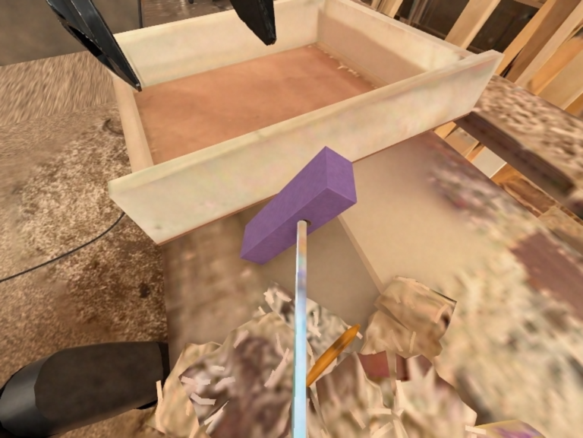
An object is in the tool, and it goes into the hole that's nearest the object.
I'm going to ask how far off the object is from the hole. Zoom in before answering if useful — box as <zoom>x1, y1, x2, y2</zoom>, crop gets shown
<zoom>260, 180, 360, 280</zoom>
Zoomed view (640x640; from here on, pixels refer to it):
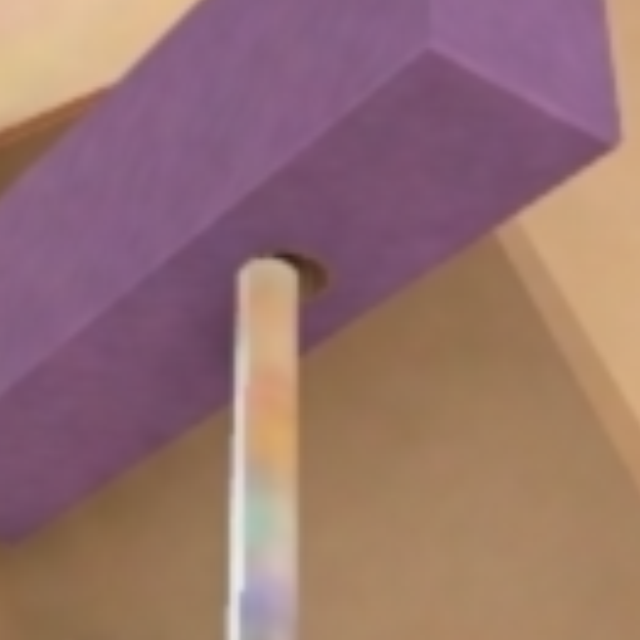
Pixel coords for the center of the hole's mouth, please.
[285, 277]
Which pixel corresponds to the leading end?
[268, 267]
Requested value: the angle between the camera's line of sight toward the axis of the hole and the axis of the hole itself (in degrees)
56 degrees
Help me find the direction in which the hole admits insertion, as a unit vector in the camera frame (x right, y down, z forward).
[0.05, -0.82, 0.57]
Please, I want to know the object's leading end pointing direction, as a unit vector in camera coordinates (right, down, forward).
[0.04, -0.74, 0.67]
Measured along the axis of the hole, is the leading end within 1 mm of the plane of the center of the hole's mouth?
Yes
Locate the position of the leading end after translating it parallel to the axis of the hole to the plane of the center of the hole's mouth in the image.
[268, 262]
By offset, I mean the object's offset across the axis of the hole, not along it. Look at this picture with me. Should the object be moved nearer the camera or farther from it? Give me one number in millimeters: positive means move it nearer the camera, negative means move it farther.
-2.8 mm
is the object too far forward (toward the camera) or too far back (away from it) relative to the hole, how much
too far forward, 2.8 mm
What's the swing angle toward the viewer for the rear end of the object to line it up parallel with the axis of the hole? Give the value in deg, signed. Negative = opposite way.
-8
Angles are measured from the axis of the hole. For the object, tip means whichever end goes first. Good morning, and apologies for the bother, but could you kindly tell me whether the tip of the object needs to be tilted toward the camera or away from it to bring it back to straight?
Toward
